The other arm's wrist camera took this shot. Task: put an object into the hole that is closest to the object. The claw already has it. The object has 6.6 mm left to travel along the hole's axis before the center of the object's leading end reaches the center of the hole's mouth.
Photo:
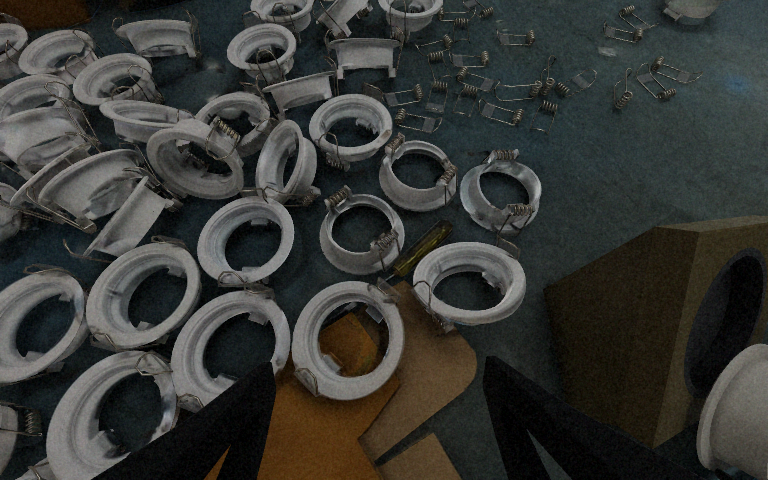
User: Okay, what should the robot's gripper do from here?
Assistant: Tilt the object's rear end 5 deg away from the camera, pivoting on its leading end. Shift the object 32.5 mm up in the image and 22.0 mm towards the camera. Then push it straight in.

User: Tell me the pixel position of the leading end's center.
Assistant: (736, 406)

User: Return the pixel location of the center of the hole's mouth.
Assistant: (728, 325)

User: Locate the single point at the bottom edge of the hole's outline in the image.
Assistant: (700, 390)

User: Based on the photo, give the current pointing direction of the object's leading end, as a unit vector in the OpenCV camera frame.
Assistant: [-0.34, -0.16, 0.93]

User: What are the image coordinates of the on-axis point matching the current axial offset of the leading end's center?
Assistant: (750, 332)

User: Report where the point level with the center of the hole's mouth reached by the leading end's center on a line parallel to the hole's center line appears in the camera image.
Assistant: (716, 397)

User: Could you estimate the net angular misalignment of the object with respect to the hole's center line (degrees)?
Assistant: 5

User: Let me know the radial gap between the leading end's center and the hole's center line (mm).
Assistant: 39.3
